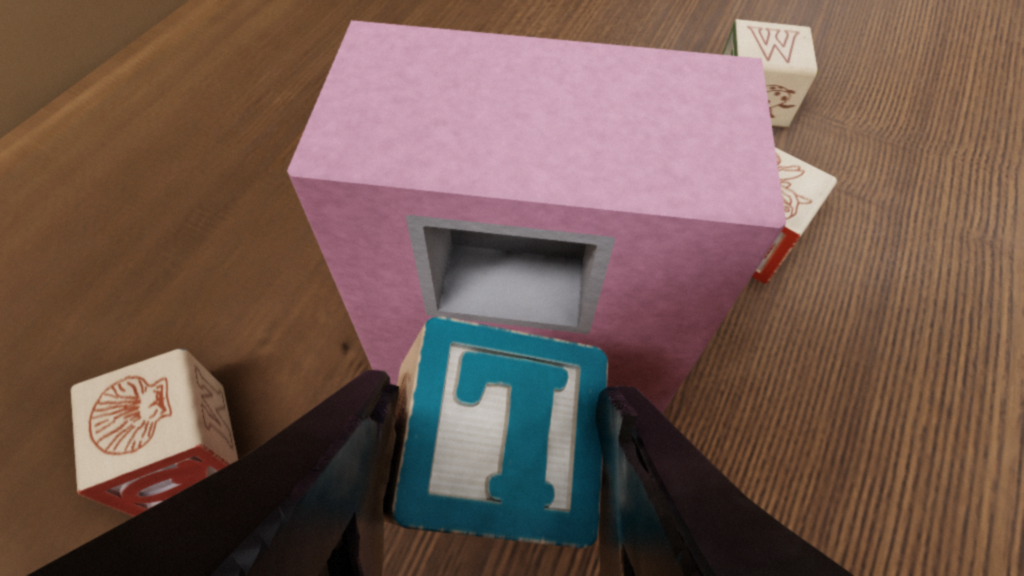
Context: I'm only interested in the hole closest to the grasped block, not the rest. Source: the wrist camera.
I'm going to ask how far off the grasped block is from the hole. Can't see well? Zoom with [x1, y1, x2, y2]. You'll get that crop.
[290, 106, 760, 576]
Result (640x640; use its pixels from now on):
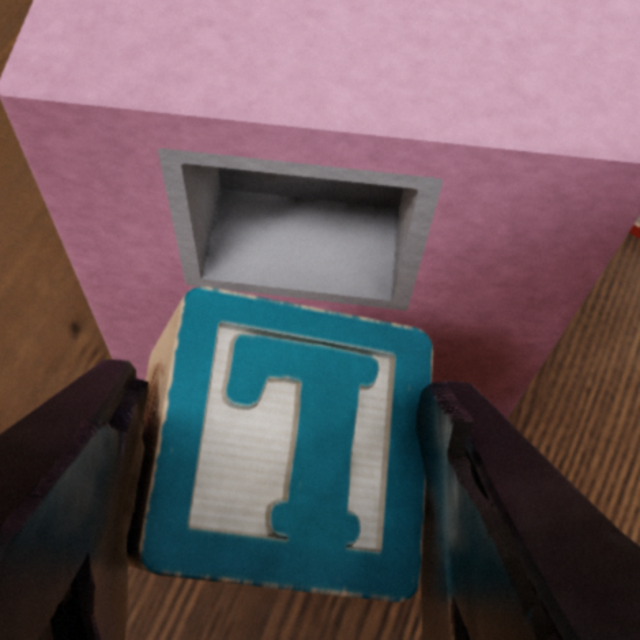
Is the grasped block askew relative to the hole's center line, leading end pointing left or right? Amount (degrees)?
left, 1°
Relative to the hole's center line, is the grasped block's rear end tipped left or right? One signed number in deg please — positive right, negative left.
1
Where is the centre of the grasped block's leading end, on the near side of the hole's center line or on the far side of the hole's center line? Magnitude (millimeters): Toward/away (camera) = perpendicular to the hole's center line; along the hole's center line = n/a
near side, 4 mm
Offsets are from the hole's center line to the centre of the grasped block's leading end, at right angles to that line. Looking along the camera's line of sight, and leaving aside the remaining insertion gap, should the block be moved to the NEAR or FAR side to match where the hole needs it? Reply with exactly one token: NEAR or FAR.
FAR
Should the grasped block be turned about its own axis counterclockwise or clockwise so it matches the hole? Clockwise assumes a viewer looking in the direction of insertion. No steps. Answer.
counterclockwise
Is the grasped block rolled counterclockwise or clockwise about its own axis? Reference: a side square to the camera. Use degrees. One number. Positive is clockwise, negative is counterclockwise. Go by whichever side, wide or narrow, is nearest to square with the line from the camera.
13
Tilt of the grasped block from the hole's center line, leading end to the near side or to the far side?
near side
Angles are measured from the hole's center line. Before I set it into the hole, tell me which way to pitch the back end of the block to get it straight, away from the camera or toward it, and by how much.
Toward the camera by 11°
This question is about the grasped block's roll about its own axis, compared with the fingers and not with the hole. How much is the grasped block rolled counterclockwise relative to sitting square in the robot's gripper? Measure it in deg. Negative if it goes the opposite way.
-15
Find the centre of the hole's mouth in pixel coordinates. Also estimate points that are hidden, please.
(297,239)
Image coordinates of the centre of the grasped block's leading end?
(281,334)
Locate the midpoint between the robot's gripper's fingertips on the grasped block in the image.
(283,409)
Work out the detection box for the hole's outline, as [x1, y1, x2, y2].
[180, 163, 418, 300]
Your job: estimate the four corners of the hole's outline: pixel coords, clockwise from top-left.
(180,163), (418,189), (392,300), (200,278)
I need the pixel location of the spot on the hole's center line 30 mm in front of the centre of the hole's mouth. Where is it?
(267,436)
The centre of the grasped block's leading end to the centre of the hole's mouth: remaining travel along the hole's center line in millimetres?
18 mm
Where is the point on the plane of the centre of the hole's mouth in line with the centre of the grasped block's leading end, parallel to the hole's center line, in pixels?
(297,224)
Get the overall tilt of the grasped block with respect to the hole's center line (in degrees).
11°
